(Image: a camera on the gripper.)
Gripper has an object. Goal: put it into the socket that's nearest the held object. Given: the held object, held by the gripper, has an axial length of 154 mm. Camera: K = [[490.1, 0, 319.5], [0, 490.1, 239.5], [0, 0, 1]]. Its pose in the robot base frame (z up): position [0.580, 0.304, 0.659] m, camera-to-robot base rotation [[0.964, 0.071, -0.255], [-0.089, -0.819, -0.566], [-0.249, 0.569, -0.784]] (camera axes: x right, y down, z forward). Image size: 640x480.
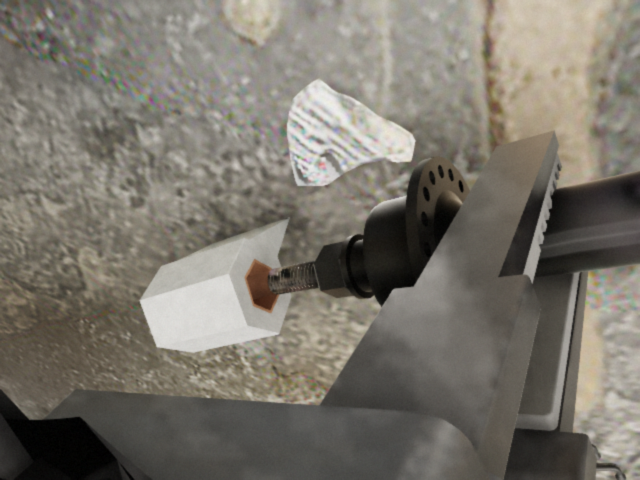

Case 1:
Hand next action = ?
Swing the object's back end 4° toward the top of the picture and 7° further from the camera, pivoting on its leading end. Move the object 0.31 cm further from the camera. Then push it straight in.
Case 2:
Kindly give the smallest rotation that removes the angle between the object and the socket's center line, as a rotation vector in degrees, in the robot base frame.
[-3, 7, 0]
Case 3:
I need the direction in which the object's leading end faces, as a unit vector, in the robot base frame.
[-0.91, -0.40, -0.14]
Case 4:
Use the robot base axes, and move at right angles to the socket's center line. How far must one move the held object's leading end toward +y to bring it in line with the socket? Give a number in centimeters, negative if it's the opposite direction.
-0.18
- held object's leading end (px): [273, 281]
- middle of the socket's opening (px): [262, 286]
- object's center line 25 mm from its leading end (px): [346, 269]
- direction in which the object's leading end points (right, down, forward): [-0.80, 0.18, 0.57]
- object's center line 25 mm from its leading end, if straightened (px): [350, 260]
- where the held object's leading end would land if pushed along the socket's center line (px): [256, 286]
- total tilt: 8°
